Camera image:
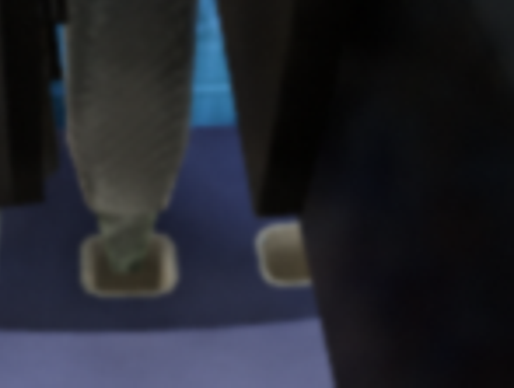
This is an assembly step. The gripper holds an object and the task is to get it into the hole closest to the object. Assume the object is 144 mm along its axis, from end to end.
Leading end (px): (126, 271)
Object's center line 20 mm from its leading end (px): (126, 177)
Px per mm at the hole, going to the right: 6.9
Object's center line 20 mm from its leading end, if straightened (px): (126, 192)
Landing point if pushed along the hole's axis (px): (126, 289)
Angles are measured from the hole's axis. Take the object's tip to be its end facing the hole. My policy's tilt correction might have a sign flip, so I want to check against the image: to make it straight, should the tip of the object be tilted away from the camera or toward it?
The tip should be tilted away from the camera.
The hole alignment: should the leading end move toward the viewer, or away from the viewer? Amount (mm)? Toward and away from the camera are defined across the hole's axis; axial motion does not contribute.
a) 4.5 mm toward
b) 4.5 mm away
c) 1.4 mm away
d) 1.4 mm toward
b
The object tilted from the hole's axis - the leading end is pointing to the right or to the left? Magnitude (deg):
0 degrees
